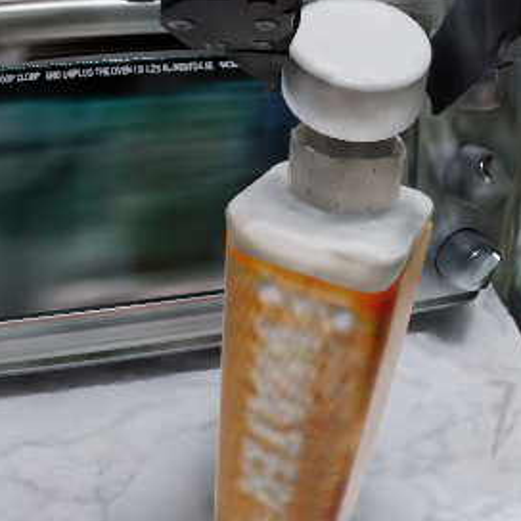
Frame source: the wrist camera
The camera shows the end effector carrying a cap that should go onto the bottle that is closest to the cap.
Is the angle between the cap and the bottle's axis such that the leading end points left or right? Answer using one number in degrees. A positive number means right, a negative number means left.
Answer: -3

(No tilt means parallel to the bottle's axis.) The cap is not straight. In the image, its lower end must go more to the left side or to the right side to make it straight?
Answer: right

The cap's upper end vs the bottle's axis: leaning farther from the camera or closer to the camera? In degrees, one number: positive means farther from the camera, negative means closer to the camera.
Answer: -26

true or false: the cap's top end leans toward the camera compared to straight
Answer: true

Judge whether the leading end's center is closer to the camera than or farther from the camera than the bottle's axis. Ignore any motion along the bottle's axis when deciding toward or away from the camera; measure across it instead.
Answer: closer

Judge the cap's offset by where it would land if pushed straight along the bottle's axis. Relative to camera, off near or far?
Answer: Near

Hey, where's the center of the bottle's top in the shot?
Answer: (349,138)

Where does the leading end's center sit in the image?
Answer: (351,92)

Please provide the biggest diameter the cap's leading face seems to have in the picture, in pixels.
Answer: 141

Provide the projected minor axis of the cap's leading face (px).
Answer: 94

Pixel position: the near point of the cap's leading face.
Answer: (343,142)

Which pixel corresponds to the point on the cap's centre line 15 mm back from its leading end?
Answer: (358,53)

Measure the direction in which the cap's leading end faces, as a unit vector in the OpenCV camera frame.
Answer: [0.03, 0.56, 0.83]

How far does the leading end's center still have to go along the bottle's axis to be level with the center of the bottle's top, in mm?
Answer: 17 mm

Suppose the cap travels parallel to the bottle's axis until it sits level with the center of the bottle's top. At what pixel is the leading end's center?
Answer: (345,145)

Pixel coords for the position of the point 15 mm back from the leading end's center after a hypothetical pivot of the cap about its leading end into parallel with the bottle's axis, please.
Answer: (357,43)
